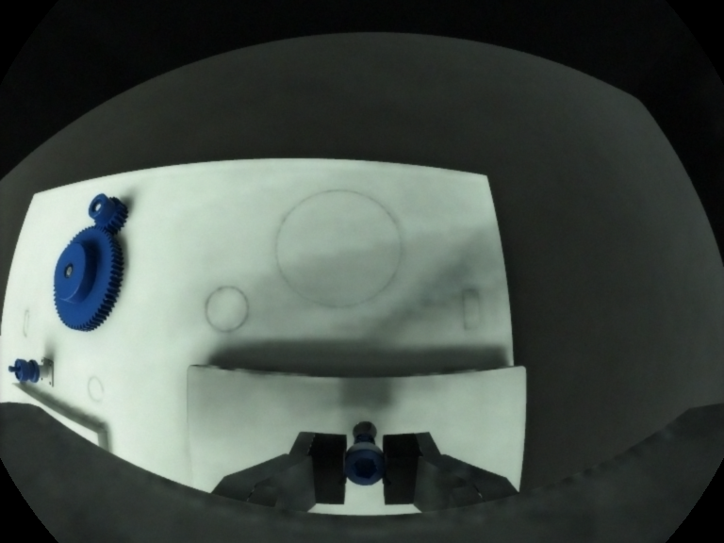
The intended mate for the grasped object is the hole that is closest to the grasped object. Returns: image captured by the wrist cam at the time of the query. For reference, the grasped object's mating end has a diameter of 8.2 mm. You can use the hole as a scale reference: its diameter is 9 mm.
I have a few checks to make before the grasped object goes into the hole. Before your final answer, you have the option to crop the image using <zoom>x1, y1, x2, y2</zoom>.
<zoom>330, 380, 430, 480</zoom>
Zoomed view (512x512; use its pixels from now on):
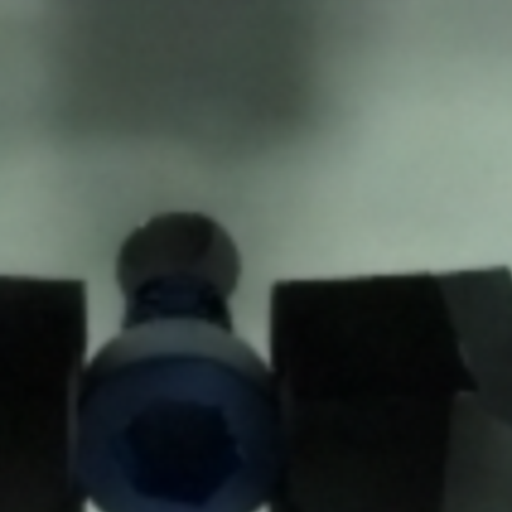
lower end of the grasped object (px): (177, 319)
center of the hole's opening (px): (178, 268)
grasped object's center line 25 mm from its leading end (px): (174, 432)
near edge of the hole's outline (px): (159, 216)
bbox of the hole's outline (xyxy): [119, 213, 237, 322]
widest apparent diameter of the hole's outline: 119 px
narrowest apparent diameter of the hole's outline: 108 px
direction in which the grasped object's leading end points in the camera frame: [0.02, 0.31, 0.95]
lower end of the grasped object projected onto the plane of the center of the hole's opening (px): (176, 317)
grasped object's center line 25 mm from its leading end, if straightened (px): (220, 437)
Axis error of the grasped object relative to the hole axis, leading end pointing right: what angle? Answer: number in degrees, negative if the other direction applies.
6
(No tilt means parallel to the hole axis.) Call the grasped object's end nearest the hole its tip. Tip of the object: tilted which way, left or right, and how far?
6° to the right
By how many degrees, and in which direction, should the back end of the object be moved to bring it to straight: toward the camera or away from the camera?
3°, away from the camera
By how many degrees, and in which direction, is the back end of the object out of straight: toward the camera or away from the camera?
3°, toward the camera
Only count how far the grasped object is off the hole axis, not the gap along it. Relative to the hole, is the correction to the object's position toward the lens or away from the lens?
Toward the lens
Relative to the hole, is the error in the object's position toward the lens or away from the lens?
Away from the lens
